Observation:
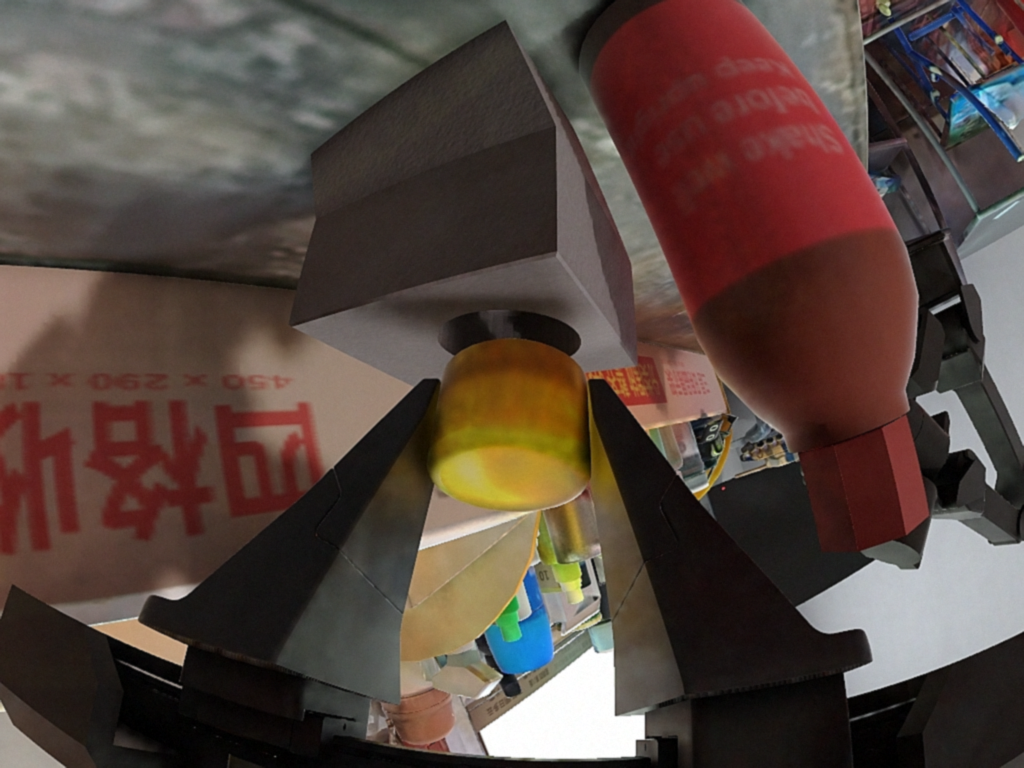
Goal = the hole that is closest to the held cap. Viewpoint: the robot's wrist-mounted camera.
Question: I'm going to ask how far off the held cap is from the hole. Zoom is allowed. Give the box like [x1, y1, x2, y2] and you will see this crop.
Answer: [350, 250, 650, 550]
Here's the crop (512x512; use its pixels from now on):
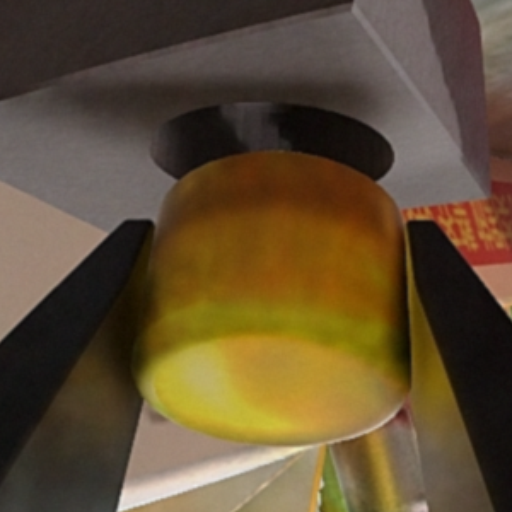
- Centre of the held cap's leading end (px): [281, 226]
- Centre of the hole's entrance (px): [271, 158]
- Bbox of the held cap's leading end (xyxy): [163, 142, 400, 293]
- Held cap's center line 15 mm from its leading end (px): [275, 318]
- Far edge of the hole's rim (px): [269, 200]
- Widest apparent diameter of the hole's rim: 246 px
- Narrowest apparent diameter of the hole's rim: 98 px
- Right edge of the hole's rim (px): [393, 164]
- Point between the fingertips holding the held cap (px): [289, 235]
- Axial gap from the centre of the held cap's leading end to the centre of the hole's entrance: 10 mm
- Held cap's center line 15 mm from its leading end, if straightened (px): [276, 332]
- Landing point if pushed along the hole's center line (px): [284, 158]
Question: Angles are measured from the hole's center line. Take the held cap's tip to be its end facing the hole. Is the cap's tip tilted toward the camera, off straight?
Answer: No.
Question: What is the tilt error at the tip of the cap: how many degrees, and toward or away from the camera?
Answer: 20.0° away from the camera
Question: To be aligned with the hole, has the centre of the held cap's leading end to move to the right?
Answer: No
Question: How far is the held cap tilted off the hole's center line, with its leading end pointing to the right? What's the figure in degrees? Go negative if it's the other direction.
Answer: 1.3
